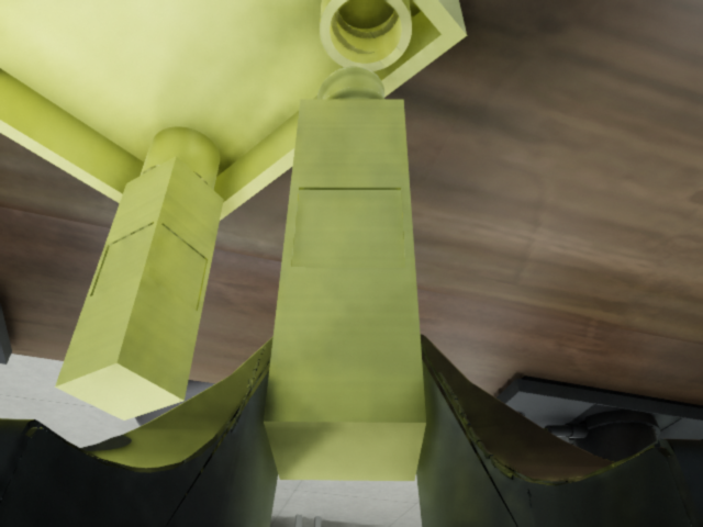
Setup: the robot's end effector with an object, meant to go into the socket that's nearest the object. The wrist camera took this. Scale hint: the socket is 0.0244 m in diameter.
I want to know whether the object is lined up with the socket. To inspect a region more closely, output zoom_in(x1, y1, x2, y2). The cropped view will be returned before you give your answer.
zoom_in(210, 0, 580, 370)
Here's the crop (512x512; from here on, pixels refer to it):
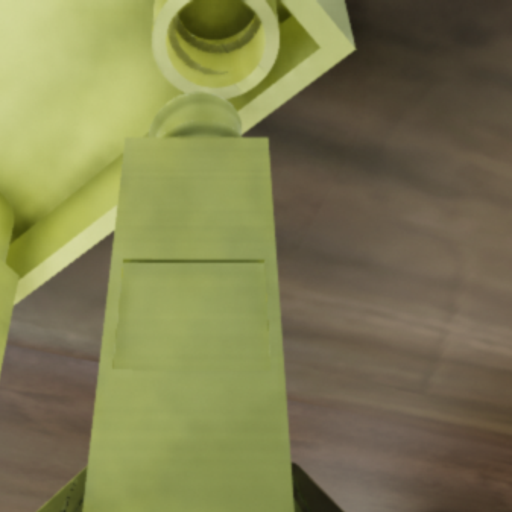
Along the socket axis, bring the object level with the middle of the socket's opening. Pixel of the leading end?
[199, 76]
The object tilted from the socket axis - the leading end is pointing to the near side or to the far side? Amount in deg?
0.2° to the near side
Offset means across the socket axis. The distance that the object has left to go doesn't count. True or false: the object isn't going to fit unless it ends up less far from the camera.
True
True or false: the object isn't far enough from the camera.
False
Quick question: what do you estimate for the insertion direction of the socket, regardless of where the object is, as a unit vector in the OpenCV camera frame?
[0.00, -0.77, 0.64]
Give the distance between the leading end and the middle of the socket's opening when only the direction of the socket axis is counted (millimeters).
22.3
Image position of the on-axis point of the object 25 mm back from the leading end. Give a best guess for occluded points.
[197, 193]
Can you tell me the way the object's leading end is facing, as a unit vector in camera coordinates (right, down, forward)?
[0.01, -0.77, 0.64]
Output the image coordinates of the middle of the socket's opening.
[215, 43]
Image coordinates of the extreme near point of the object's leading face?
[198, 88]
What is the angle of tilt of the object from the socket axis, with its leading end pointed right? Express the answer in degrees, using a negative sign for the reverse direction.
0.6
